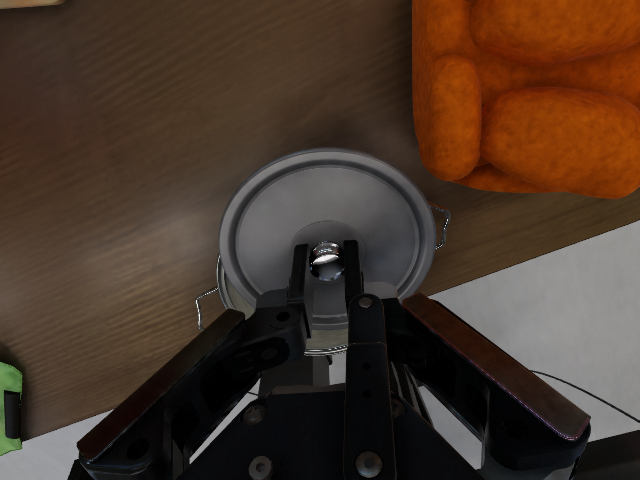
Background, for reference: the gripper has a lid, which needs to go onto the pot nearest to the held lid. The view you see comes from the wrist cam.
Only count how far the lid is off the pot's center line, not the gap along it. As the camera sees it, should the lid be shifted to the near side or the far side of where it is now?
the far side
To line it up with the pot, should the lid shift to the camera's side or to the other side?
the other side
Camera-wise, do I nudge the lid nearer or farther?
farther
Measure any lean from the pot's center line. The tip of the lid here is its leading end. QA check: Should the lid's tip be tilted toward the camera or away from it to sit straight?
The tip should be tilted 5° away from the camera.
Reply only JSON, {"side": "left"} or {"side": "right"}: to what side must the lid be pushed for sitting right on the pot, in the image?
{"side": "left"}
